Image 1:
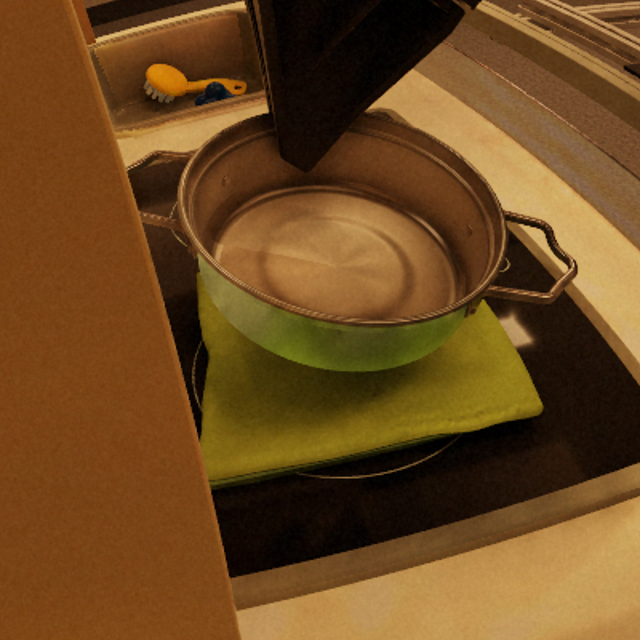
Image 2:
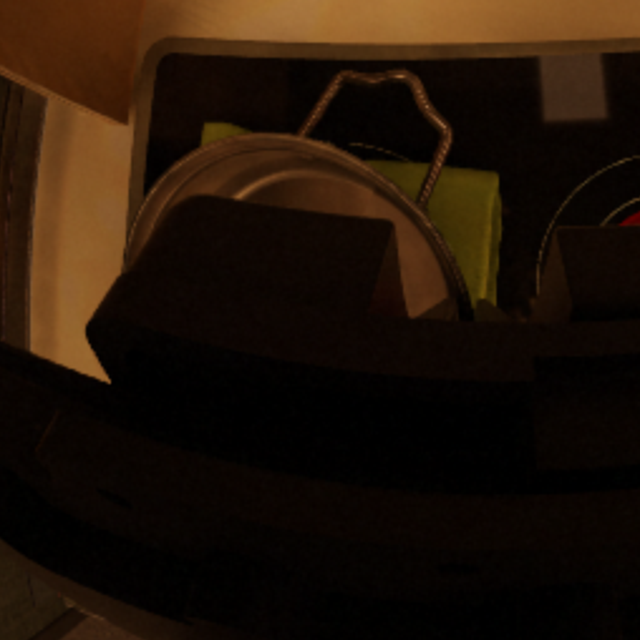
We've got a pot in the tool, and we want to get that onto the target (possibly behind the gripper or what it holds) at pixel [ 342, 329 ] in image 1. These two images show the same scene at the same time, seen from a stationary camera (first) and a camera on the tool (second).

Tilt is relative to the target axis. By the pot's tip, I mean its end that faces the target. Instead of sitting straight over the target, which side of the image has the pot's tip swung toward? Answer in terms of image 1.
Left

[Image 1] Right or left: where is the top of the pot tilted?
right

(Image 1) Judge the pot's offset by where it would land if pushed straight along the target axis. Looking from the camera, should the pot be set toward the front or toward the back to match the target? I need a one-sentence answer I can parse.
It should be set toward the front.

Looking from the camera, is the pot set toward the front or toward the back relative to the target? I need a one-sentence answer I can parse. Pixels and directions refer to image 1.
It is set toward the back.

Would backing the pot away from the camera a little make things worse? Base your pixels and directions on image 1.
Yes

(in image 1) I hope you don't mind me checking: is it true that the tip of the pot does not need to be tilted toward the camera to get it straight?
No
